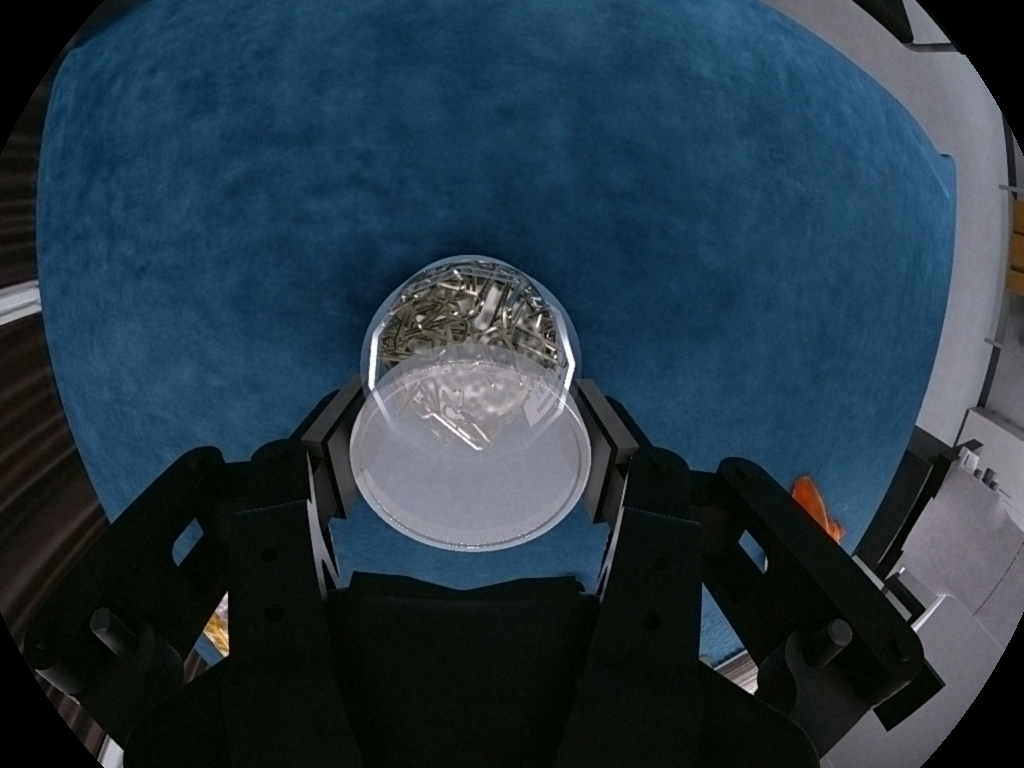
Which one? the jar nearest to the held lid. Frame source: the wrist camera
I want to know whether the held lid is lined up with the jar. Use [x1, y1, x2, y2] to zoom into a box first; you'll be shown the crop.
[220, 80, 710, 570]
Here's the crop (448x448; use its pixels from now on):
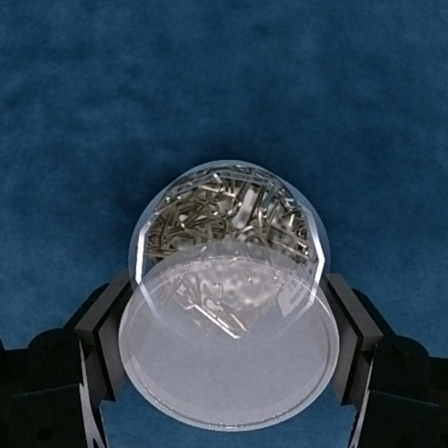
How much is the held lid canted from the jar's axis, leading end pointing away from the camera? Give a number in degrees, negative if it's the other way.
-4
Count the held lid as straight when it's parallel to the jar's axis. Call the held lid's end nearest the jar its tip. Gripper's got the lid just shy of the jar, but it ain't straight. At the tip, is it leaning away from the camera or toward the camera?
Toward
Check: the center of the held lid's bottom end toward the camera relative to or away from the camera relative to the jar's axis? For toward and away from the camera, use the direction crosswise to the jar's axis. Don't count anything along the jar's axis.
Away
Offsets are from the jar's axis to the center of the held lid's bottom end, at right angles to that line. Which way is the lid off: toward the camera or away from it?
Away from the camera, 19 mm.
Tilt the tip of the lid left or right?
Left
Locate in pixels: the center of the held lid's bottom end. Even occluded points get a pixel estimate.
(228, 340)
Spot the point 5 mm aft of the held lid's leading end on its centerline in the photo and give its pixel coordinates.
(228, 351)
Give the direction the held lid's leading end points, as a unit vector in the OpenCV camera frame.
[-0.06, -0.43, 0.90]
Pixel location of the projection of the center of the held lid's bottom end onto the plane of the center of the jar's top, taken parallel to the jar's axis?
(228, 332)
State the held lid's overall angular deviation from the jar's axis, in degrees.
6
